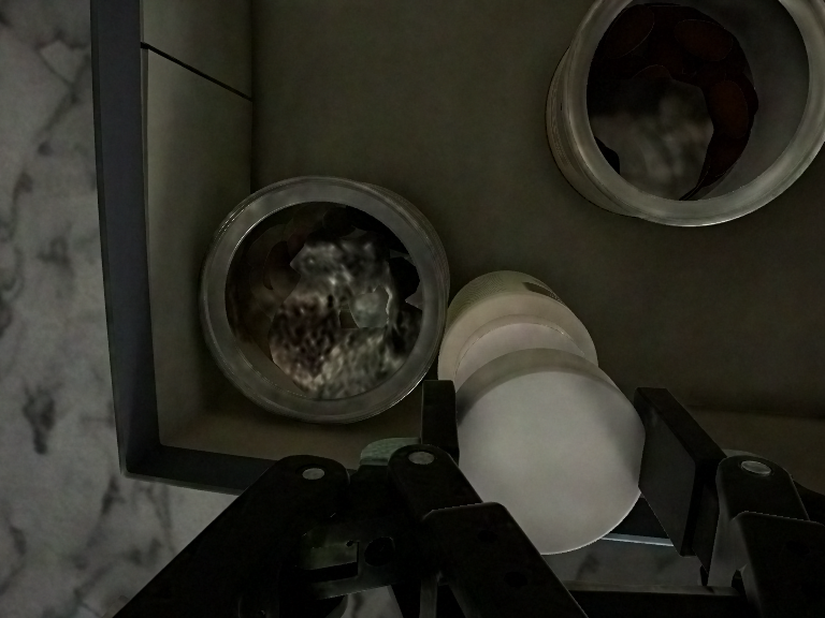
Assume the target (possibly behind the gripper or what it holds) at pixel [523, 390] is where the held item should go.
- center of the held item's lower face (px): (535, 437)
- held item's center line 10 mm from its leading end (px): (542, 454)
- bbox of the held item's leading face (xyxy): [442, 347, 629, 522]
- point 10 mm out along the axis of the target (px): (526, 400)
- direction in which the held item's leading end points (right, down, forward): [0.01, -0.22, 0.97]
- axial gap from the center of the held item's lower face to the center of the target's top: 29.4 mm
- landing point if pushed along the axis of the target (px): (525, 402)
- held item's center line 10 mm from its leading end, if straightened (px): (540, 452)
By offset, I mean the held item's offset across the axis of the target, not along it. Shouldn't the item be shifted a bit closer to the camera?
Yes
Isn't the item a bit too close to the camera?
No
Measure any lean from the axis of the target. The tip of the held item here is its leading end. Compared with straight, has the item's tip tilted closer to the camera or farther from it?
Closer to the camera.
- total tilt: 5.0°
